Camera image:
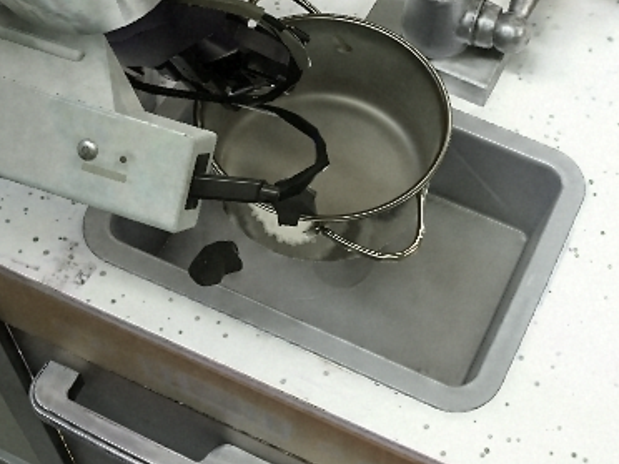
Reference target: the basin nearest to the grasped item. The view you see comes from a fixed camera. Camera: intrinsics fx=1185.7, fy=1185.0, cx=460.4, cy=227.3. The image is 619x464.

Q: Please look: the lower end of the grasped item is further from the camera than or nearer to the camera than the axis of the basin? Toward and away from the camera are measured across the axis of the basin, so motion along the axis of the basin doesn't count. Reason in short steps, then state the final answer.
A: Lower end at [321, 176], basin at [344, 201]
Gap along the axis ≈ 32.2 mm
Pushed straight in, it lands at [320, 206]
Its miss has a component of 6.1 px nearer to the camera
Scale that way ≈ 1.46 px/mm
Offset = 6.1 / 1.46 = 4.2 mm
=> Nearer
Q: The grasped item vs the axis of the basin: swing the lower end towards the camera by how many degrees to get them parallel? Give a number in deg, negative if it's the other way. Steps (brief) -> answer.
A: If it were straight, the grasped item would be seen about 33° from end-on
It's seen about 32° from end-on
Its top leans 33 - 32 = 1° nearer to the camera, so its lower end points further from the camera
=> 1
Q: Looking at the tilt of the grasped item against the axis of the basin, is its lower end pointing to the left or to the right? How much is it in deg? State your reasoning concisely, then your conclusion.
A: Lower end at [321, 176]
50 mm back along its center line: [324, 124]
If it were straight, that would be at [322, 123]
The difference has a component of 2.1 px to the right
At about 1.94 px/mm, that's 2.1 / 1.94 = 1.1 mm
Its top leans asin(1.1 / 50) = 1° that way, so its lower end points to the left
=> Left, 1°
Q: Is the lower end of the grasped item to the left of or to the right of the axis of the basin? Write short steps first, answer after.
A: Lower end at [321, 176], basin at [344, 201]
Gap along the axis ≈ 32.2 mm
Pushed straight in, it lands at [320, 206]
Its miss has a component of 23.0 px to the left
Scale that way ≈ 1.73 px/mm
Offset = 23.0 / 1.73 = 13.3 mm
=> Left
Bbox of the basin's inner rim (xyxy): [98, 36, 570, 394]
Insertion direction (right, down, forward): [-0.11, 0.51, 0.85]
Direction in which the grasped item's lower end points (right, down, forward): [-0.13, 0.50, 0.86]
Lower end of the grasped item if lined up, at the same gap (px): [345, 170]
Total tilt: 2°
